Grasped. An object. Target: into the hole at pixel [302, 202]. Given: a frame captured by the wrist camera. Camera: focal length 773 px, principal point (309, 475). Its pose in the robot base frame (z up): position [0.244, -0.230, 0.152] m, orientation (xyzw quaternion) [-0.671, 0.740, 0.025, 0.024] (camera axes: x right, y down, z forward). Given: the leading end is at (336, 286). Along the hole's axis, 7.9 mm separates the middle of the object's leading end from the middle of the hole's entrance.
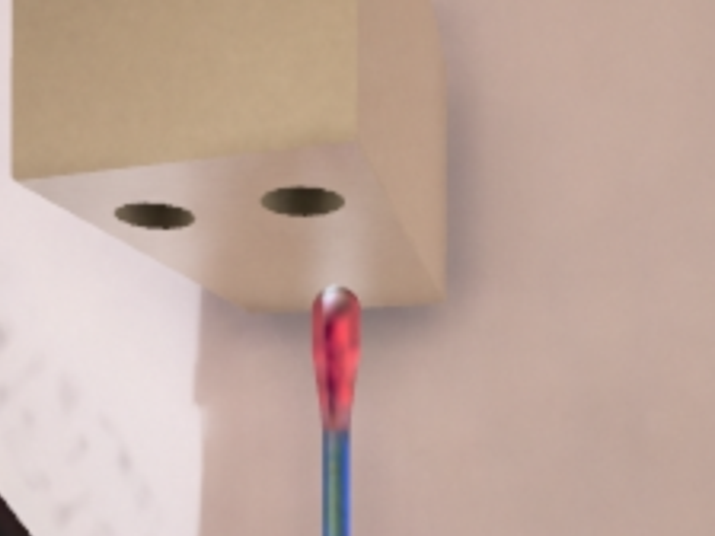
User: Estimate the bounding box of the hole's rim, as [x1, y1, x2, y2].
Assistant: [260, 186, 344, 216]
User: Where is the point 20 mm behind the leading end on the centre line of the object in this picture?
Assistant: (336, 449)
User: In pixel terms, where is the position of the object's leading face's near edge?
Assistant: (336, 281)
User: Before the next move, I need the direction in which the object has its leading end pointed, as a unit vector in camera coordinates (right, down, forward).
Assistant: [0.00, -1.00, 0.00]
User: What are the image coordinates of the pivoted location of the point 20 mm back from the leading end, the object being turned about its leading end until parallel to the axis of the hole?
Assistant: (335, 449)
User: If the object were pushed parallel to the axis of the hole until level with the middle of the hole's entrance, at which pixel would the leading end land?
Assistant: (336, 221)
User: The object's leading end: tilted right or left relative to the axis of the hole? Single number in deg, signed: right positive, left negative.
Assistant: -0.3
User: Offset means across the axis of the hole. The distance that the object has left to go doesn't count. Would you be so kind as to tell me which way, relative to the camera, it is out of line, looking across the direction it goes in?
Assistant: Away from the camera
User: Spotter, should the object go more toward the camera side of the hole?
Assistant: Yes
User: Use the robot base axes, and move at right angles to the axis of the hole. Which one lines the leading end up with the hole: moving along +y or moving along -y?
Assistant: +y
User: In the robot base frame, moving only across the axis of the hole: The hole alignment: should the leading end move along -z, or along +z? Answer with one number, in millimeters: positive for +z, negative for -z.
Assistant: 6.9
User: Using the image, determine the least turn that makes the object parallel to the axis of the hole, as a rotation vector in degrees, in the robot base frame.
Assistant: [0, 0, 0]
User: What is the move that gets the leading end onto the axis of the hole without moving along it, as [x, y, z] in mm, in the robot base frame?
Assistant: [0.4, 3.6, 6.9]
